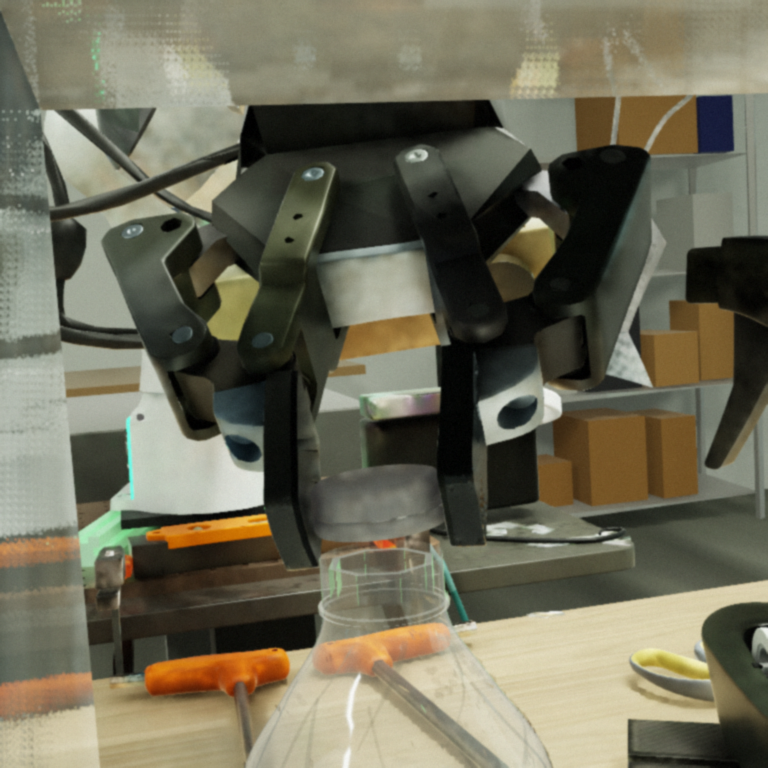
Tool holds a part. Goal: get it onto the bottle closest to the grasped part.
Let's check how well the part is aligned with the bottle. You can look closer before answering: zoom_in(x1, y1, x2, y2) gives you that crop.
zoom_in(290, 390, 490, 590)
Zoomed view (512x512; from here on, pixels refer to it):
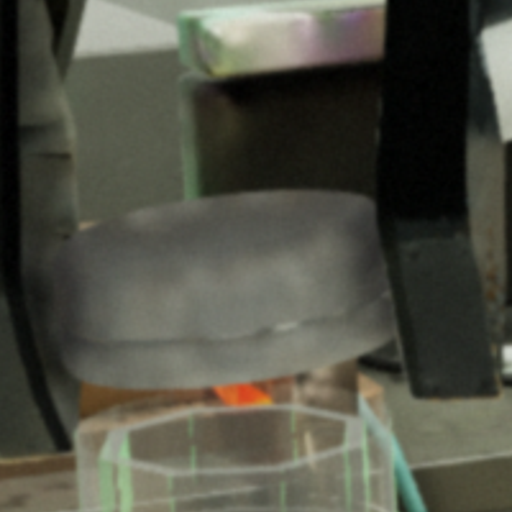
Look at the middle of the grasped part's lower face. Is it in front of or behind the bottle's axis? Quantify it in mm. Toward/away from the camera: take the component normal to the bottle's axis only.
2.4 mm behind
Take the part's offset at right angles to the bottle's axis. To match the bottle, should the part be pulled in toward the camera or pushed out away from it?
Pulled in
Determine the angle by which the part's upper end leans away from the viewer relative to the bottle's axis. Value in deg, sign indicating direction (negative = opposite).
0
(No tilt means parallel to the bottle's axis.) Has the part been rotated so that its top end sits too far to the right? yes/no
no
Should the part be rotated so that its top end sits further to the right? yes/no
yes
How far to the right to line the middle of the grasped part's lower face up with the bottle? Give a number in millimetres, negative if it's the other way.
-0.6
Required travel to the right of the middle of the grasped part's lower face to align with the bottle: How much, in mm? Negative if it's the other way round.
-0.6
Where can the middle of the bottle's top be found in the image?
[233, 438]
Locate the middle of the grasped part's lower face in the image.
[235, 344]
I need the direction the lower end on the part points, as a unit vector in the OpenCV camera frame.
[0.13, 0.99, 0.10]
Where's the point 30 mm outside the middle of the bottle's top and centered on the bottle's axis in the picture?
[208, 45]
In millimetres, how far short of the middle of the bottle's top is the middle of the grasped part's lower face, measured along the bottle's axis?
6.7 mm
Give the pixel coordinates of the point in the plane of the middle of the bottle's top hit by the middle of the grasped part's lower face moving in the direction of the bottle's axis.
[240, 429]
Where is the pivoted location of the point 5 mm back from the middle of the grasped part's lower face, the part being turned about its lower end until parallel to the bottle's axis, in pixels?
[231, 279]
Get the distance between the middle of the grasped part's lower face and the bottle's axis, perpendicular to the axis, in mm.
2.5
